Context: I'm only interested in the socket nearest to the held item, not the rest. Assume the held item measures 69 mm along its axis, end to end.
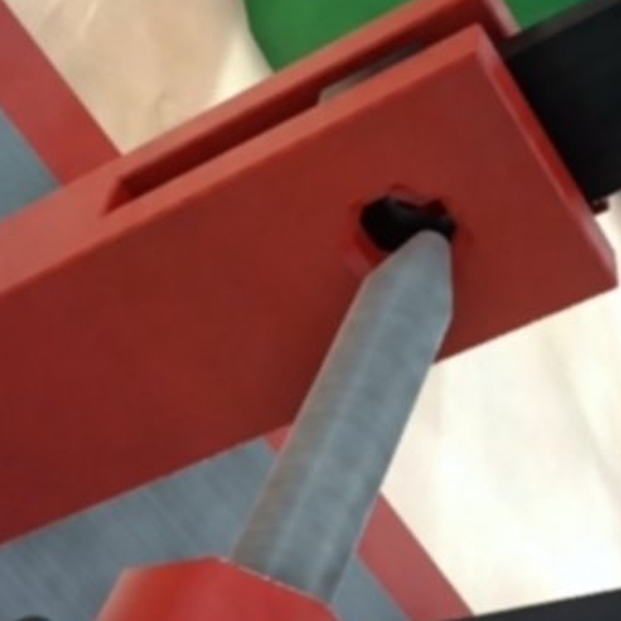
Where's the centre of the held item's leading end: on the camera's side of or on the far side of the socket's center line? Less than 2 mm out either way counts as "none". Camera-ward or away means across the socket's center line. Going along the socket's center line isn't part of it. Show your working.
Leading end at [432, 243], socket at [405, 242]
Gap along the axis ≈ 8.2 mm
Pushed straight in, it lands at [437, 182]
Its miss has a component of 63.5 px towards the camera
Scale that way ≈ 11.72 px/mm
Offset = 63.5 / 11.72 = 5.4 mm
Answer: camera's side

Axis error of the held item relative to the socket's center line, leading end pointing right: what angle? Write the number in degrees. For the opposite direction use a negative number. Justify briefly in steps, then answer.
Leading end at [432, 243]
20 mm back along its center line: [334, 461]
If it were straight, that would be at [416, 440]
The difference has a component of 80.3 px left
At about 17.94 px/mm, that's 80.3 / 17.94 = 4.5 mm
Its rear end leans asin(4.5 / 20) = 13° that way, so its leading end points right
Answer: 13

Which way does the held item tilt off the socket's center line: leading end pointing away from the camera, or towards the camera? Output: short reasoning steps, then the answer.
Leading end at [432, 243]
20 mm back along its center line: [334, 461]
If it were straight, that would be at [416, 440]
The difference has a component of 38.1 px away from the camera
At about 13.53 px/mm, that's 38.1 / 13.53 = 2.8 mm
Its rear end leans asin(2.8 / 20) = 8° that way, so its leading end points towards the camera
Answer: towards

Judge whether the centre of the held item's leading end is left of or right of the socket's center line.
right

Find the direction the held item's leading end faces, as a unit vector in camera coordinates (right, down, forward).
[0.34, -0.63, 0.70]

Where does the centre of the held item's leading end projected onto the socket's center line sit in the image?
[398, 306]

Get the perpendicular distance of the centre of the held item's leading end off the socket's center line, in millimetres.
5.7
